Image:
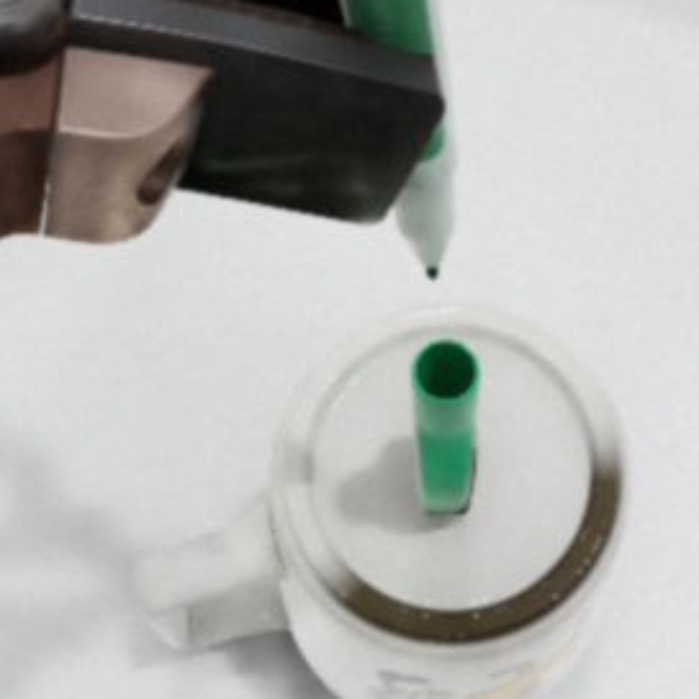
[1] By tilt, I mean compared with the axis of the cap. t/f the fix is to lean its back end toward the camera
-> true
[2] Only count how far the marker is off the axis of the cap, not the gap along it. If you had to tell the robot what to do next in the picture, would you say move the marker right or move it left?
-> I'd say move it right.
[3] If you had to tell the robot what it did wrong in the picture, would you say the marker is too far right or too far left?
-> I'd say it's too far left.
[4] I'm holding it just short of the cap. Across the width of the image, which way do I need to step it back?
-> To the right.
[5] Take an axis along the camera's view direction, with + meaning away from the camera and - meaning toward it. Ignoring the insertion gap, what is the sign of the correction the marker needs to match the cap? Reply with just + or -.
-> -
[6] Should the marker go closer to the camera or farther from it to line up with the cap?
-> Closer
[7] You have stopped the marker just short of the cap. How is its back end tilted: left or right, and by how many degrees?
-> Left, 2°
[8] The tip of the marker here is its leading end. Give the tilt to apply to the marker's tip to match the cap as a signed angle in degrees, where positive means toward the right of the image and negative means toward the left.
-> -2°
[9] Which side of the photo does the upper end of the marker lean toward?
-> The left.
